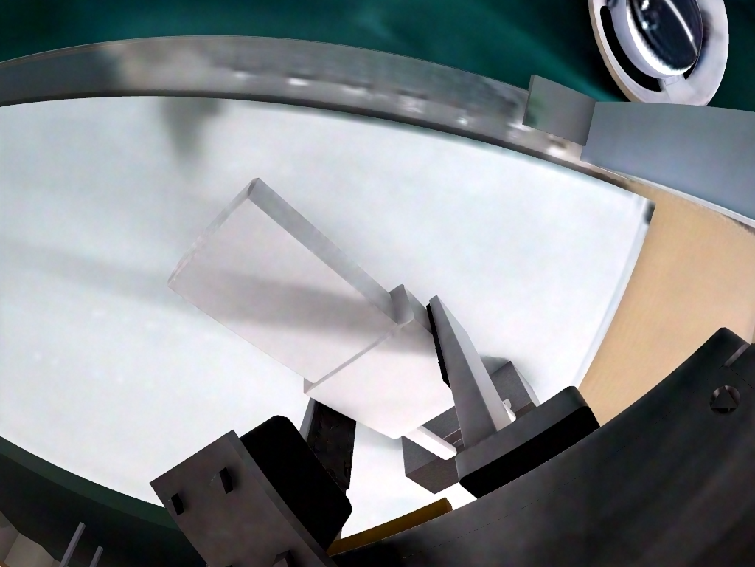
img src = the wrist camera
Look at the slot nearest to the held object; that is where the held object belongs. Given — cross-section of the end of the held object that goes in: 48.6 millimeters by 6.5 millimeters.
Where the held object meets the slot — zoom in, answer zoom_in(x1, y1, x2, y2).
zoom_in(190, 140, 540, 490)
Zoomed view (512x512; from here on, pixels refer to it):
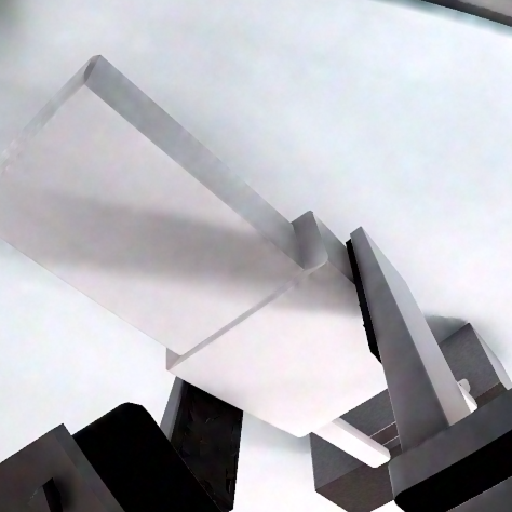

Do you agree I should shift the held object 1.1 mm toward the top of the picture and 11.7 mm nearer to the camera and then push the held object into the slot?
No. That move goes the wrong way. Swing the held object's rear end 4 degrees toward the top of the picture and 10 degrees further from the camera, pivoting on its leading end. Shift the held object 1.1 mm toward the top of the picture and 11.7 mm further from the camera. Then slide it straight in.

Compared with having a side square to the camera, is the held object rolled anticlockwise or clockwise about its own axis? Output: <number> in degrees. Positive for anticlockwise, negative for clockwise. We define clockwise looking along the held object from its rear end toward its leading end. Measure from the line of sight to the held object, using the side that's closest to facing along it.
-28

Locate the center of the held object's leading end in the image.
[422, 434]

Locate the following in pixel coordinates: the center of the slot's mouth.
[411, 420]

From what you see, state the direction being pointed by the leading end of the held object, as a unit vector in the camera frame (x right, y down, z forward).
[0.63, 0.59, 0.50]

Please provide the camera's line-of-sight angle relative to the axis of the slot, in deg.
45 degrees

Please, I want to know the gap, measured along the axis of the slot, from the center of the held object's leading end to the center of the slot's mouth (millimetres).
1.4 mm

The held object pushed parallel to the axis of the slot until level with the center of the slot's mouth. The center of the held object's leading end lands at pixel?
[424, 436]
